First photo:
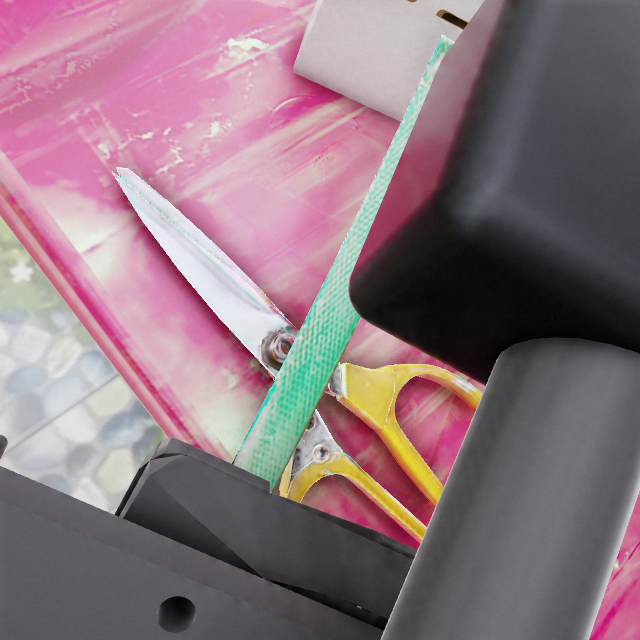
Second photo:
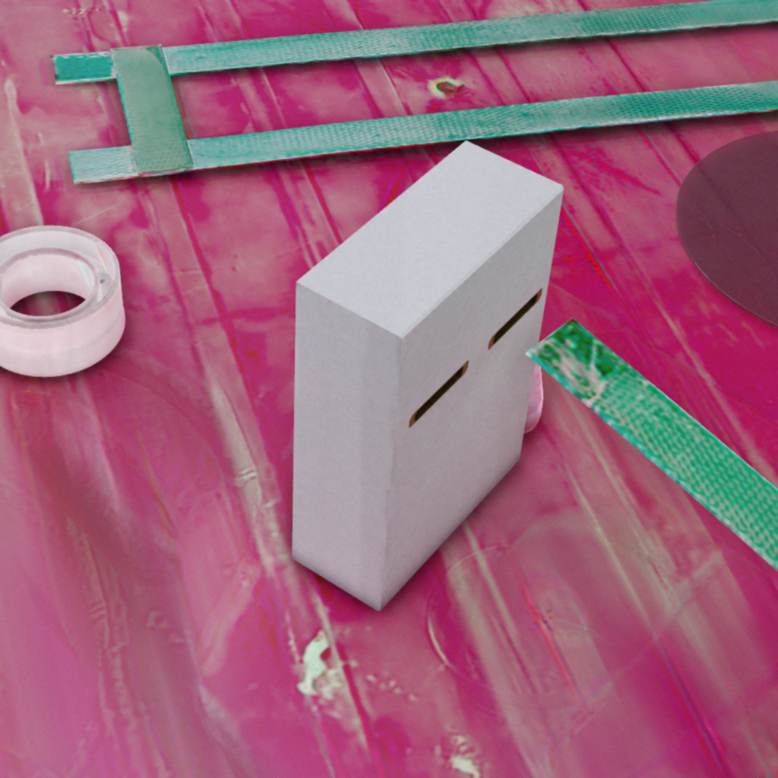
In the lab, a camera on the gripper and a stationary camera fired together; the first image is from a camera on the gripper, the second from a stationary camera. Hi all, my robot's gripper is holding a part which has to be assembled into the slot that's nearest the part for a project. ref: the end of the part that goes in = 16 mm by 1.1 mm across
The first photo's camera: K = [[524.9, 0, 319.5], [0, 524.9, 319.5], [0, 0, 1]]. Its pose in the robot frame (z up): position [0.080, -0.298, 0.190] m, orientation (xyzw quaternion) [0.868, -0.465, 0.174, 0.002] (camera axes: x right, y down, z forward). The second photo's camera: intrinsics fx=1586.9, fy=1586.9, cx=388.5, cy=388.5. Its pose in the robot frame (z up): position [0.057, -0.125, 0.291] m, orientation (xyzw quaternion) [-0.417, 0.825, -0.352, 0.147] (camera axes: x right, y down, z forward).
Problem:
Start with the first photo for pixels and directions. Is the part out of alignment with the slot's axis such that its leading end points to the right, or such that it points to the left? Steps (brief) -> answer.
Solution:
Leading end at (461, 47)
50 mm back along its center line: (394, 182)
If it were straight, that would be at (430, 182)
The difference has a component of 35.1 px to the left
At about 3.25 px/mm, that's 35.1 / 3.25 = 10.8 mm
Its back end leans asin(10.8 / 50) = 12° that way, so its leading end points to the right
Answer: right
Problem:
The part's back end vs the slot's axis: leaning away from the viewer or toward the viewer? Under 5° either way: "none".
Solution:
away
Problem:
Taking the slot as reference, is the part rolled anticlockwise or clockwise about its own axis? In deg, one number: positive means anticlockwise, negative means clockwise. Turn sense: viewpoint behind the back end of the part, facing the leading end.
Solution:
3
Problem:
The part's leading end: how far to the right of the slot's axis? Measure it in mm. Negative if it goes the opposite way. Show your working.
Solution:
Leading end at (461, 47), slot at (466, 26)
Gap along the axis ≈ 8.7 mm
Pushed straight in, it lands at (466, 26)
Its miss has a component of 0.0 px to the right
Scale that way ≈ 3.08 px/mm
Offset = 0.0 / 3.08 = 0.0 mm
Answer: 0.0
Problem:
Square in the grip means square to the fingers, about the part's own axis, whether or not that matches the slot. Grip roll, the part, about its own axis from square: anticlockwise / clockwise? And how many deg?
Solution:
1° clockwise
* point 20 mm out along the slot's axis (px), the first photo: (454, 76)
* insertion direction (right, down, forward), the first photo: [0.25, -0.94, 0.24]
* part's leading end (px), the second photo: (549, 335)
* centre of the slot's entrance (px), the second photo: (515, 318)
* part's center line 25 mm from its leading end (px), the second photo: (634, 411)
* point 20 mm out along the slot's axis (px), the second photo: (594, 358)
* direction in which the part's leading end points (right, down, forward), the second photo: [-0.69, -0.65, 0.31]
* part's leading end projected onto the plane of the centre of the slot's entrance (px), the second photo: (515, 318)
